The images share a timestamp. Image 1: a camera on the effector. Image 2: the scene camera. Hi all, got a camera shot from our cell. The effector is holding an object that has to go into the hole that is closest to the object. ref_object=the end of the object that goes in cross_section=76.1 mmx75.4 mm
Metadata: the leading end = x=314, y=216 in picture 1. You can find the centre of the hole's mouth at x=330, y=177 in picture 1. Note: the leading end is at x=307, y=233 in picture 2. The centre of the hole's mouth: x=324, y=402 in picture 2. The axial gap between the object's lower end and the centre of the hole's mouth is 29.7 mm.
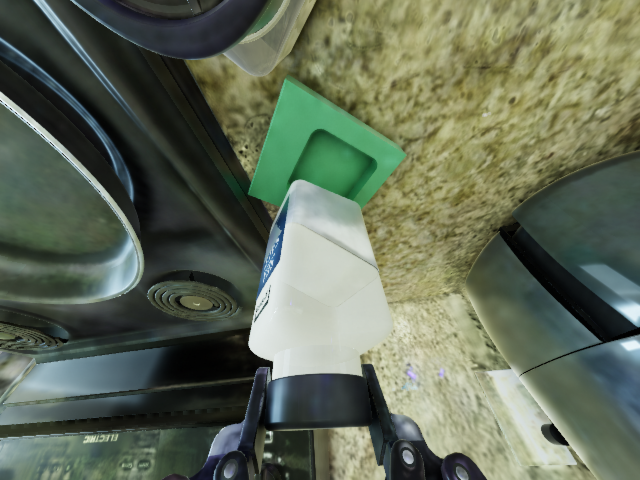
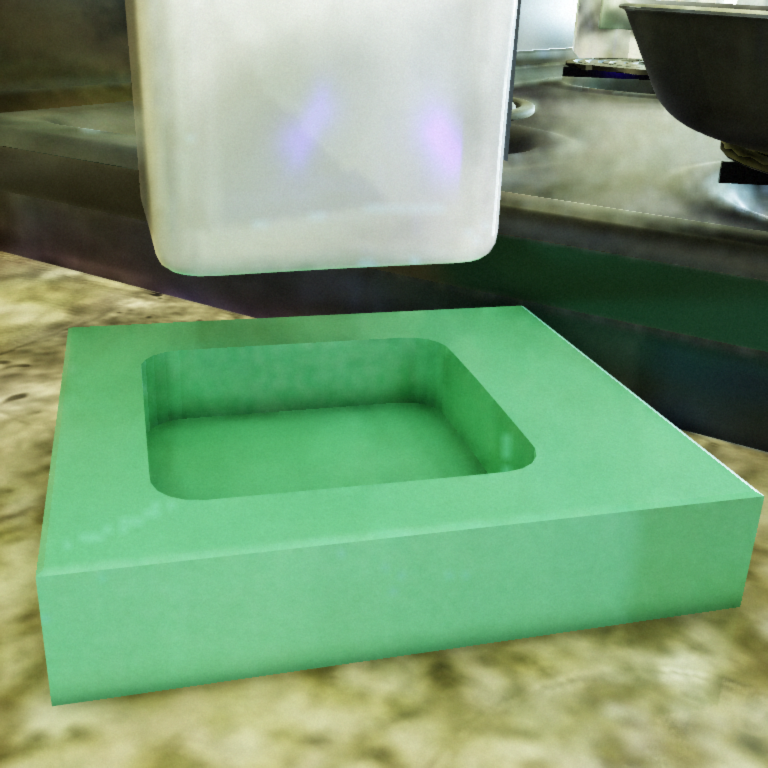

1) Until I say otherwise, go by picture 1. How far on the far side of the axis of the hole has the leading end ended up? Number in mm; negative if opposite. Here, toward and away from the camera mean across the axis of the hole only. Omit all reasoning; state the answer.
28.0
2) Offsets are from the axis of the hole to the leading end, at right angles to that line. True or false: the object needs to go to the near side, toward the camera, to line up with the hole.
True
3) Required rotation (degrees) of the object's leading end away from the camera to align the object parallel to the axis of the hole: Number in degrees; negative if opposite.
1
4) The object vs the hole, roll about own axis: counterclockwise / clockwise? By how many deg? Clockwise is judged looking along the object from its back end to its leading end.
counterclockwise, 1 degree
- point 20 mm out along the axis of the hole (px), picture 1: x=331, y=187
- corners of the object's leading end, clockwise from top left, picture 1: x=294, y=175, x=361, y=203, x=327, y=246, x=271, y=228
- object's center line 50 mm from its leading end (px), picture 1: x=315, y=252
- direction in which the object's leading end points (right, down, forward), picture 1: [-0.04, -0.73, 0.69]
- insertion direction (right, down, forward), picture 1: [-0.04, -0.72, 0.70]
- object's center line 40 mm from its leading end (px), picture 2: x=306, y=60
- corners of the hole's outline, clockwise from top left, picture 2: x=139, y=352, x=437, y=335, x=557, y=466, x=150, y=506
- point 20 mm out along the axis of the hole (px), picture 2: x=325, y=317
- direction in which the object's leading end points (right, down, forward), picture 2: [-0.02, 0.93, 0.38]
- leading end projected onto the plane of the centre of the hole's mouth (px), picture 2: x=306, y=348
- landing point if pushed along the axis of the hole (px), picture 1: x=313, y=200
